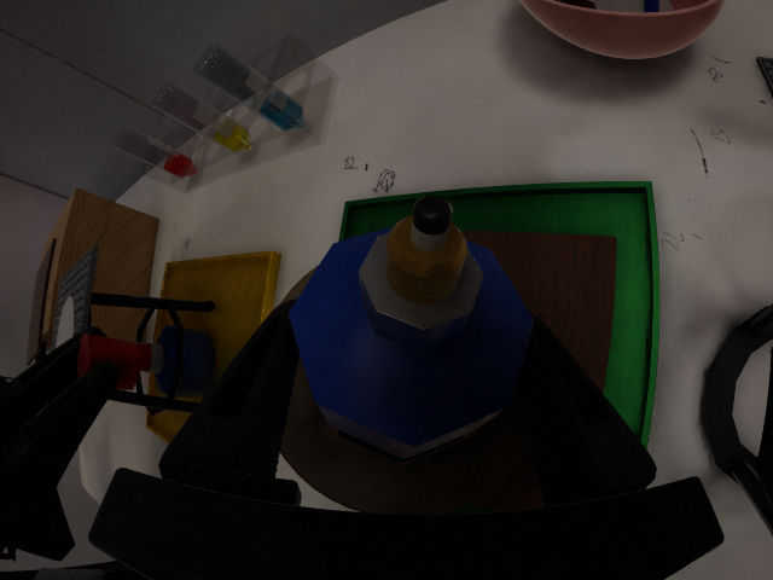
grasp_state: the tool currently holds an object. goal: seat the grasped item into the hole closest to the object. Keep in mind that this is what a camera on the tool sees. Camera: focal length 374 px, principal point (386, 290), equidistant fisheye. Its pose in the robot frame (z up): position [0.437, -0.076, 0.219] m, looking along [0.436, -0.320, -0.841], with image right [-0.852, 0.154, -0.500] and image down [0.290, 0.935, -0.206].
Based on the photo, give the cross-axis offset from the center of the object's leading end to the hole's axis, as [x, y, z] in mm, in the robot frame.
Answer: [0.2, 0.6, 0.2]
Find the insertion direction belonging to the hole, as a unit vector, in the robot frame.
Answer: [0.52, 0.14, -0.84]
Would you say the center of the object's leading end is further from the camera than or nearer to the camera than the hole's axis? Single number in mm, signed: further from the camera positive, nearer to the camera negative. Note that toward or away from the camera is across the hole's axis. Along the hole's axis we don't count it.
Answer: +0.7
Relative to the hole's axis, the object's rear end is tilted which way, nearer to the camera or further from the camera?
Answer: further
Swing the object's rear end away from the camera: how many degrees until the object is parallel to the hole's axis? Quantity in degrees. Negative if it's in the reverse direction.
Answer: -4
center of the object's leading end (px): (405, 360)
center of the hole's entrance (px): (404, 365)
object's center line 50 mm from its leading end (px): (419, 286)
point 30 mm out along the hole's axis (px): (409, 337)
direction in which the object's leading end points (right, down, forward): [-0.02, 0.51, 0.86]
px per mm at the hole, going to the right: 2.8
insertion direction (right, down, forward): [0.00, 0.45, 0.89]
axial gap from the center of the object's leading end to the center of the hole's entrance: 3.7 mm
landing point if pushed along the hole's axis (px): (405, 363)
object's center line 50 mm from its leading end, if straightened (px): (416, 299)
